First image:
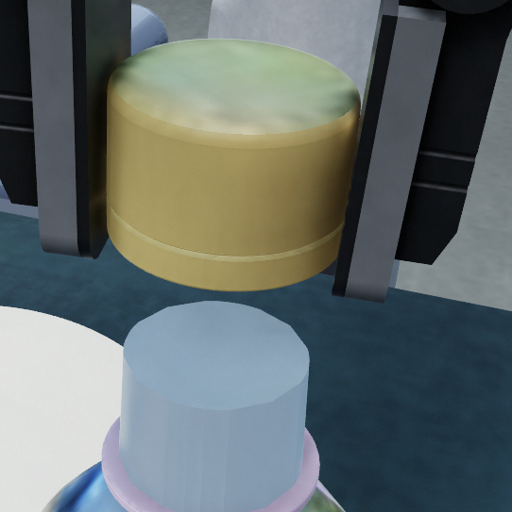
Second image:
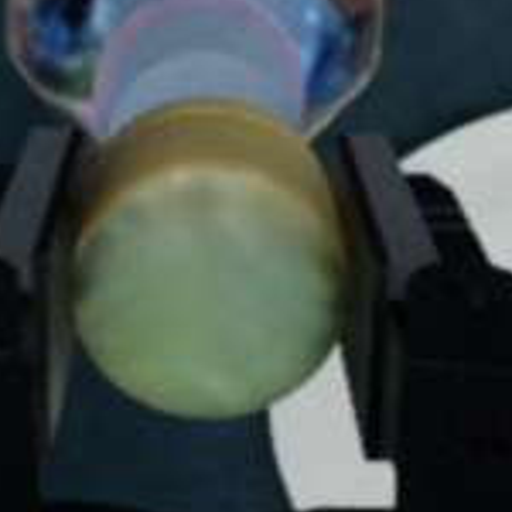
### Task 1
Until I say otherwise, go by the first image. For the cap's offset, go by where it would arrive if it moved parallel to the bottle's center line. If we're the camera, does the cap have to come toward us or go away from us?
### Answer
toward us
